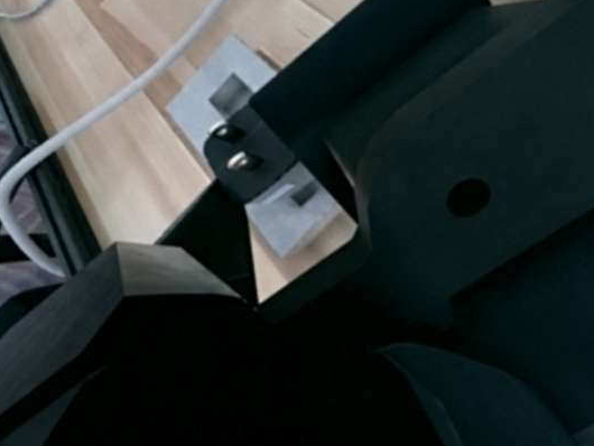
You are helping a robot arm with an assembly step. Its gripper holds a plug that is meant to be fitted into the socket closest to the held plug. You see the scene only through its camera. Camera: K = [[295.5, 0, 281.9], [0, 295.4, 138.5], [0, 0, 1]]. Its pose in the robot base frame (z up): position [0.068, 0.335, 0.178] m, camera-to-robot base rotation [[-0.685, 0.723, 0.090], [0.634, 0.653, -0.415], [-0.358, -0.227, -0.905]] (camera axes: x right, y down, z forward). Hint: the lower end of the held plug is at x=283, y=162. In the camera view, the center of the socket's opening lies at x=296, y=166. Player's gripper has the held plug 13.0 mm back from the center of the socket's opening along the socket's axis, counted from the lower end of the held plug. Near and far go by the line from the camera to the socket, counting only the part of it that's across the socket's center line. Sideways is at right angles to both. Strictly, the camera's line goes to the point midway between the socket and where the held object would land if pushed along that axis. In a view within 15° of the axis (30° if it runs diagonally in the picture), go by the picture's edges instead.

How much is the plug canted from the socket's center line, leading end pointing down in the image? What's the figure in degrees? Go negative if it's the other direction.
-2
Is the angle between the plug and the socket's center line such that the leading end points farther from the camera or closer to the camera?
Farther
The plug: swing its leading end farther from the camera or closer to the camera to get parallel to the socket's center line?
Closer
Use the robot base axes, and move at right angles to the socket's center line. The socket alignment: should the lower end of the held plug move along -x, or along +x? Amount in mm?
-x, 1.4 mm
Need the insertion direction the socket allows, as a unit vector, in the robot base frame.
[0.00, 0.00, -1.00]
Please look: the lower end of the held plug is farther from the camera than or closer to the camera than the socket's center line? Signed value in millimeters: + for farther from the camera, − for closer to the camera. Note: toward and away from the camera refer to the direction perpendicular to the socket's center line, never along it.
2.2
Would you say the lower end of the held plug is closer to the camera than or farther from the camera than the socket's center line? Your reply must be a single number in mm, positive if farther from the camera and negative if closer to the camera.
2.2
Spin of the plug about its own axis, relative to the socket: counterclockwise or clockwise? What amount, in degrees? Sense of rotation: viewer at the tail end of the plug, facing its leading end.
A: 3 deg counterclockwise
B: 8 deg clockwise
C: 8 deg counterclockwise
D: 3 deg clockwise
B
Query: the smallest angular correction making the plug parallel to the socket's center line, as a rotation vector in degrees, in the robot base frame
[3, -1, 0]
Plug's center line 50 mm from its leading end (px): x=230, y=145
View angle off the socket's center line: 20 deg
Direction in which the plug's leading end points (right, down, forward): [0.33, 0.18, 0.93]
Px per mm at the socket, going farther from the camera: 1.9
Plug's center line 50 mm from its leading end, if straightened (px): x=227, y=137
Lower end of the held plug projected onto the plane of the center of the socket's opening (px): x=292, y=166
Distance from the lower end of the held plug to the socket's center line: 2.3 mm
